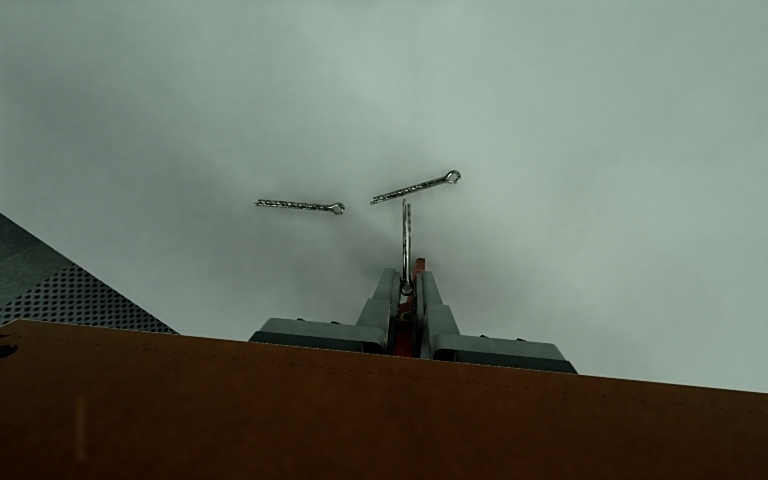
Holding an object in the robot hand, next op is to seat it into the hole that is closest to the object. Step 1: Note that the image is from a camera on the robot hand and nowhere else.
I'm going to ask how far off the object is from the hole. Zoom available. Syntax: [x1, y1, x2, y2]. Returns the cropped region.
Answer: [330, 230, 470, 370]
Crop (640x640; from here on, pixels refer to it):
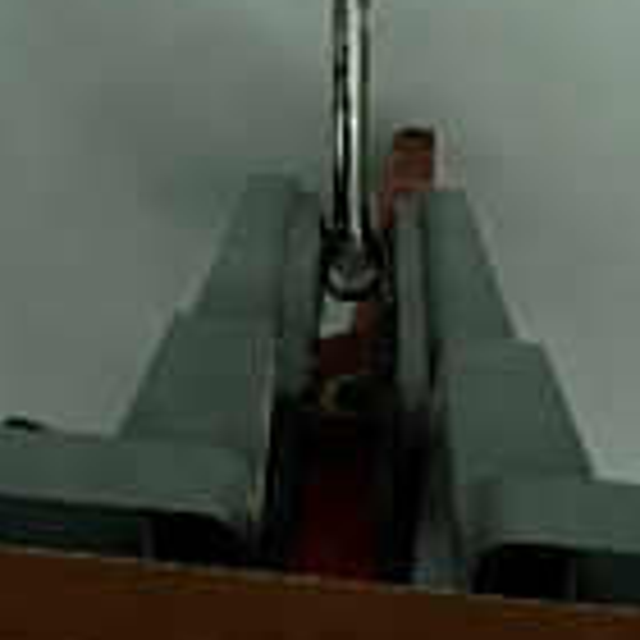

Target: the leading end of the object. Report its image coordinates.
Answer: (351, 300)

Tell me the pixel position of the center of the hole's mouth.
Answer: (383, 390)

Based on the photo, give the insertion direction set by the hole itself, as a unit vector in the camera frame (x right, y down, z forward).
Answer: [0.18, 0.95, 0.26]

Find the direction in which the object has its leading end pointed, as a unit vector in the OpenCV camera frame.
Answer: [0.02, 0.96, 0.27]

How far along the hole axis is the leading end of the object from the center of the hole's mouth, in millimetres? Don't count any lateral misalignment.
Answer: 8.3 mm

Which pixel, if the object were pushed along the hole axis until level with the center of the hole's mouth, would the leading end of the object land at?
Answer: (366, 382)

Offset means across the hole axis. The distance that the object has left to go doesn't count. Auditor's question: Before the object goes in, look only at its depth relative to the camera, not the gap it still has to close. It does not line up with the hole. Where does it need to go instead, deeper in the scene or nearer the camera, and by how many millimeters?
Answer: Nearer the camera, 2.2 mm

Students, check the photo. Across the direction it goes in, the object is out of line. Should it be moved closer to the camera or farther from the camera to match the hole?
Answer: Closer

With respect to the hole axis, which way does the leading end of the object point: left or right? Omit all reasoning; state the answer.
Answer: Left

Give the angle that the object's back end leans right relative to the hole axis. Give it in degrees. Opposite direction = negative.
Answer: 9

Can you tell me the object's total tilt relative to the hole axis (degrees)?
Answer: 9°
